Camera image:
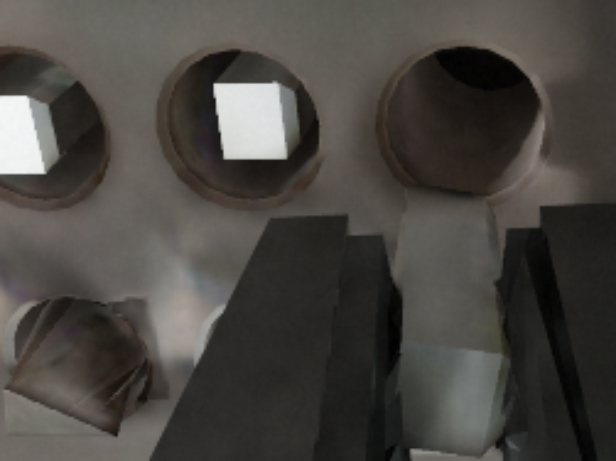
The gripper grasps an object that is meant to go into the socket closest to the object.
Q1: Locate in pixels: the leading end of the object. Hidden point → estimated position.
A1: (444, 231)
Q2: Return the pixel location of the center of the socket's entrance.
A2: (464, 127)
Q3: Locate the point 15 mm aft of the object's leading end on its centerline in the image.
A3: (448, 328)
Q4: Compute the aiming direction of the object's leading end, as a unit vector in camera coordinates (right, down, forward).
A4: [-0.01, -0.48, 0.87]
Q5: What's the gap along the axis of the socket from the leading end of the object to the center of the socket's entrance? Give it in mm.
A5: 12.8 mm
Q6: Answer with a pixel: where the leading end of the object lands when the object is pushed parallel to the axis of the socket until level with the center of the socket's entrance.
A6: (461, 164)
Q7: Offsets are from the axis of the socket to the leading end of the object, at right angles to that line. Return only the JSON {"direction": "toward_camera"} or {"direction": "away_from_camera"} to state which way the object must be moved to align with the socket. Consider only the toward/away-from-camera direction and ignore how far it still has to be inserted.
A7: {"direction": "toward_camera"}
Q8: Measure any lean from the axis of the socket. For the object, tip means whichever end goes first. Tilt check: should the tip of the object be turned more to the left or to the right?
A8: right
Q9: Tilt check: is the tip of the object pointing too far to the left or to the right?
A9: left
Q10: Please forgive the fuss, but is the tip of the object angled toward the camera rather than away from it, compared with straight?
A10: No
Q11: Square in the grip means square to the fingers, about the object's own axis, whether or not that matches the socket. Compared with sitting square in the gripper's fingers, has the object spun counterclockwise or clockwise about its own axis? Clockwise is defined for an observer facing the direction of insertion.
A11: clockwise
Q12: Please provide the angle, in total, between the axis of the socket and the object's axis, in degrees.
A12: 7 deg
